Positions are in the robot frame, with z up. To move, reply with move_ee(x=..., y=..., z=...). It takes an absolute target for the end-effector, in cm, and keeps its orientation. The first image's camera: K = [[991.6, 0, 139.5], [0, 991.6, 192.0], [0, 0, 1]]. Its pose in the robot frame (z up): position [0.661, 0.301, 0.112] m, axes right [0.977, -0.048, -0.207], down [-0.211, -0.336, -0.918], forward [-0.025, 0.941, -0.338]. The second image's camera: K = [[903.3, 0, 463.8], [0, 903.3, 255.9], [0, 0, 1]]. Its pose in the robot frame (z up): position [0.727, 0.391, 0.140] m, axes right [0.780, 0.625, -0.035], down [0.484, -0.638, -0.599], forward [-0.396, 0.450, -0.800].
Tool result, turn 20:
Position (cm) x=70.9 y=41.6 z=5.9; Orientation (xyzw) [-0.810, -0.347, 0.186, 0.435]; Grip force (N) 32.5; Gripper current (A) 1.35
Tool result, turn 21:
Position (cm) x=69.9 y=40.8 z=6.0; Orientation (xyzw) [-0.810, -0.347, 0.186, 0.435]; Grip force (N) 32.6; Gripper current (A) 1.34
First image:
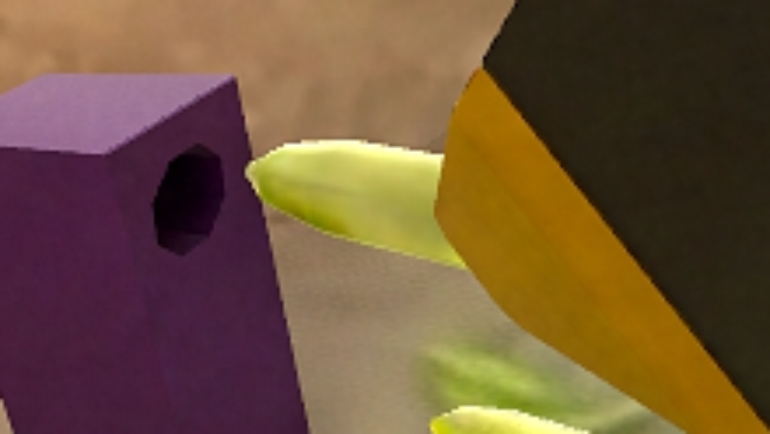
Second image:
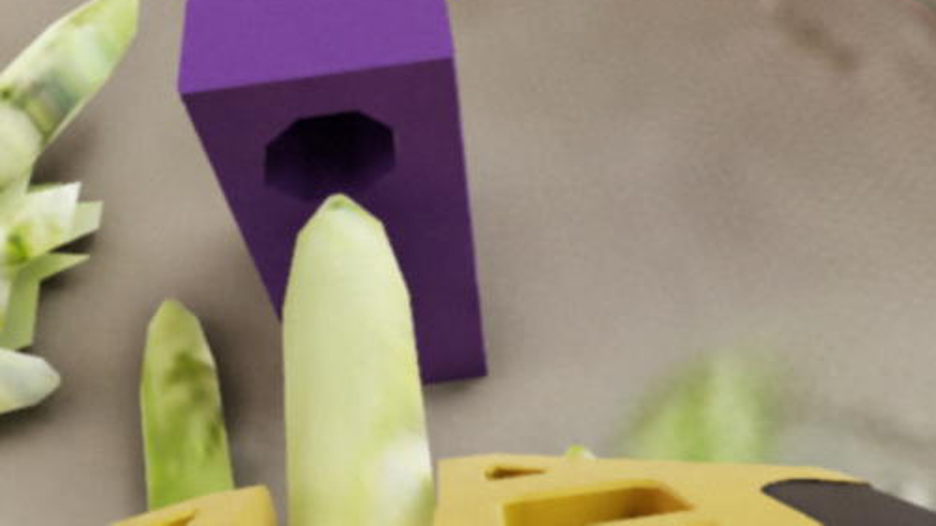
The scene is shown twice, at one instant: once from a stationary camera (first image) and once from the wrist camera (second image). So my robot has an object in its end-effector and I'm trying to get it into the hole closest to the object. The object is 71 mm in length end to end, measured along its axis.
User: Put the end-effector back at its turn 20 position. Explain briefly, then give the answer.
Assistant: Now at x=69.9 y=40.8 z=6.0
Move by x=1.0 y=0.8 z=-0.1
x: 69.9 + 1.0 = 70.9
y: 40.8 + 0.8 = 41.6
z: 6.0 - 0.1 = 5.9
=> move_ee(x=70.9, y=41.6, z=5.9)

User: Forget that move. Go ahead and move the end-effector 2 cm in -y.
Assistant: move_ee(x=69.9, y=38.8, z=6.0)
